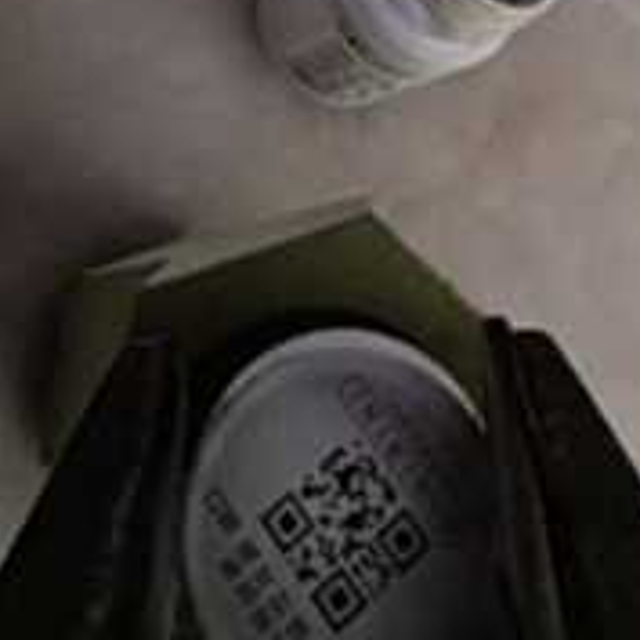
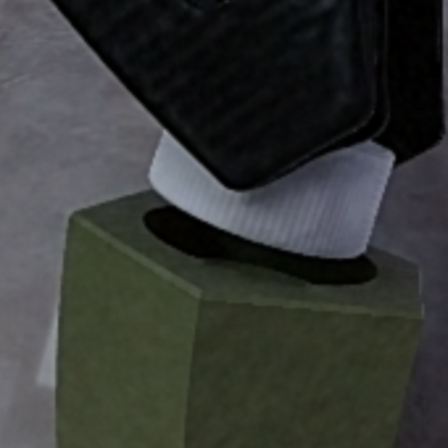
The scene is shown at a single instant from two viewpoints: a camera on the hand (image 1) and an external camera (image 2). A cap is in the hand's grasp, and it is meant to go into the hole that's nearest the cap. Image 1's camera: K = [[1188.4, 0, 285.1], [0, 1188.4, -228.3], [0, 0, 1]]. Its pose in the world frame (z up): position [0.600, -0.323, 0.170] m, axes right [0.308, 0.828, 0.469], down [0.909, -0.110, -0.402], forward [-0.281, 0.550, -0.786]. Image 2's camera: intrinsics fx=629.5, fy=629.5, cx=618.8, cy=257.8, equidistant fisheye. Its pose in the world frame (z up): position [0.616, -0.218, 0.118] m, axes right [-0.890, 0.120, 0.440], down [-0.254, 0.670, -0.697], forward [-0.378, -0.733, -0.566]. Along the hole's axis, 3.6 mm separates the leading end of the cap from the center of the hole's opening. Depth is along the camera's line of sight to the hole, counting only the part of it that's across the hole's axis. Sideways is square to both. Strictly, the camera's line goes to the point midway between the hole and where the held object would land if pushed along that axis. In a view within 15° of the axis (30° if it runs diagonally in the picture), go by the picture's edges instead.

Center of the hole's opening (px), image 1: [319, 485]
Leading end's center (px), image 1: [346, 501]
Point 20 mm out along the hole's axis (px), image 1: [317, 568]
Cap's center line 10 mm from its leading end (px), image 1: [345, 527]
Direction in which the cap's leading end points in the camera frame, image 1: [0.06, 0.37, 0.93]
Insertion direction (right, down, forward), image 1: [0.03, 0.28, 0.96]
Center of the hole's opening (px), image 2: [261, 241]
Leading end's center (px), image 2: [257, 210]
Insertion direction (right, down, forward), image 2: [-0.31, 0.95, 0.10]
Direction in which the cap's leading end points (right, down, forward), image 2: [-0.40, 0.91, 0.07]
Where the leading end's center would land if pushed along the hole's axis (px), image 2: [250, 242]
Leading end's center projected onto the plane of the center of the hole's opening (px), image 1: [346, 489]

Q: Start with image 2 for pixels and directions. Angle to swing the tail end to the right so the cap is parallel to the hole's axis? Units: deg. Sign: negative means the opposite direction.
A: -5

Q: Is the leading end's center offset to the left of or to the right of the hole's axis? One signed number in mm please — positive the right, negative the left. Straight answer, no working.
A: -1.3

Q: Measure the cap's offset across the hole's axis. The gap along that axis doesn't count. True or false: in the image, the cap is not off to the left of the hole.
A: False

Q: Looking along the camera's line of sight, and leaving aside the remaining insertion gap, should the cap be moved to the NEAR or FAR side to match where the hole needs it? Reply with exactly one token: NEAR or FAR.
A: FAR

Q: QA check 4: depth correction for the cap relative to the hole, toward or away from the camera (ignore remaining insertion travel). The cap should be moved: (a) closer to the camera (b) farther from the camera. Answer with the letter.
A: b

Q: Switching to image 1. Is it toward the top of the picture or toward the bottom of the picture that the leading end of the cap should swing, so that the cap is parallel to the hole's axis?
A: Up

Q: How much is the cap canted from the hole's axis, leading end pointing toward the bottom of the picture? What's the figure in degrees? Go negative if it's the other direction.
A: 5
